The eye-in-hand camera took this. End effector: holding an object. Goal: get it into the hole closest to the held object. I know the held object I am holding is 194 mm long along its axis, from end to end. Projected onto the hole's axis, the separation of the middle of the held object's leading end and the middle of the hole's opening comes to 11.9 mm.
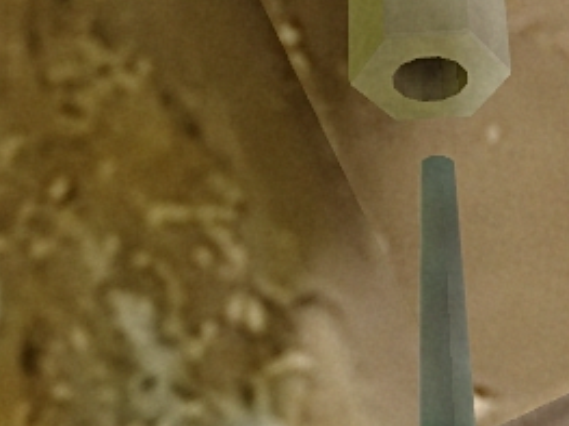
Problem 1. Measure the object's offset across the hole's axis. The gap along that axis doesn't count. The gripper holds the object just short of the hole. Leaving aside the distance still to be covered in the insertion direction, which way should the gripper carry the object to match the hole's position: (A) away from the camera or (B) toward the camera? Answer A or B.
A

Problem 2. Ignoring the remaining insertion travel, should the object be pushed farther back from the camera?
Yes.

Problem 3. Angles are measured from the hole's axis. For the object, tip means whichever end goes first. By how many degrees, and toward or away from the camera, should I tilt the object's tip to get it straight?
2.1 degrees, toward the camera.

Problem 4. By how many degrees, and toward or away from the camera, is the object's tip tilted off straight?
2.1 degrees, away from the camera.
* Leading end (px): [437, 165]
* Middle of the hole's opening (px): [430, 79]
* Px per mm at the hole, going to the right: 9.4
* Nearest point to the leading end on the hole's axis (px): [434, 175]
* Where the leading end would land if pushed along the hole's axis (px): [432, 68]
